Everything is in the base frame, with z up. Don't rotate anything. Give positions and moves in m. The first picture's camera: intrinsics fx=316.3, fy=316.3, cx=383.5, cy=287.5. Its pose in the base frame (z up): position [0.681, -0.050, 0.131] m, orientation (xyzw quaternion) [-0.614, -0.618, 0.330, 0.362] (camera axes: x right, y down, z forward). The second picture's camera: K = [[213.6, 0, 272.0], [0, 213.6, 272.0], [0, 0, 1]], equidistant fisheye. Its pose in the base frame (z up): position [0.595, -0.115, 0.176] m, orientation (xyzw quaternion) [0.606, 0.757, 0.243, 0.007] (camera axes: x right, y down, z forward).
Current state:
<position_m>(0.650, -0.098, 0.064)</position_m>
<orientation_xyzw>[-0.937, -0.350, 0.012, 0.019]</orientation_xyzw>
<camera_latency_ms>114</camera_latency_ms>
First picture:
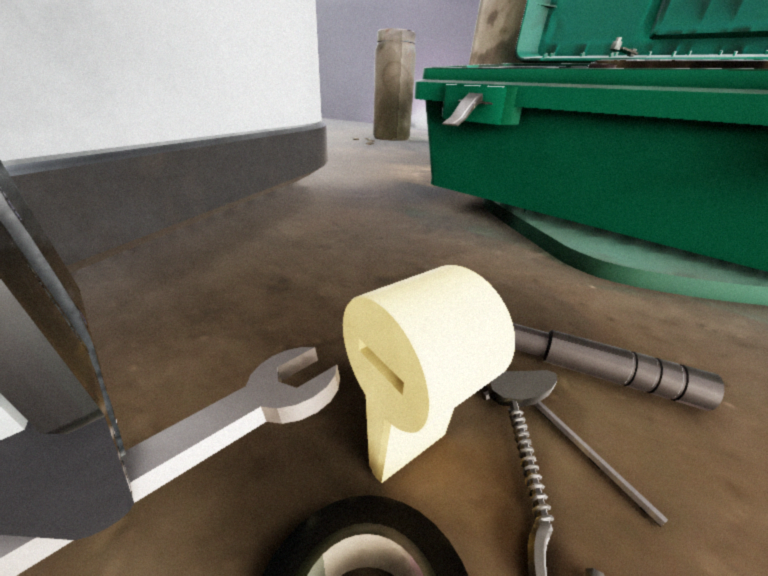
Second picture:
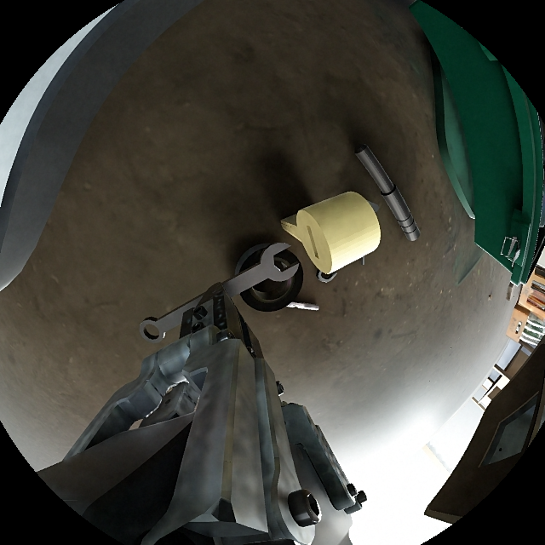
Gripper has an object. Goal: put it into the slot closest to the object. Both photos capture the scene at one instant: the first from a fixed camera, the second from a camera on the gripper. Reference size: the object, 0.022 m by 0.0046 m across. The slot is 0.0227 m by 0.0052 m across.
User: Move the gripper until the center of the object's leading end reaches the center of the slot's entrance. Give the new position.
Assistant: (0.642, -0.084, 0.056)
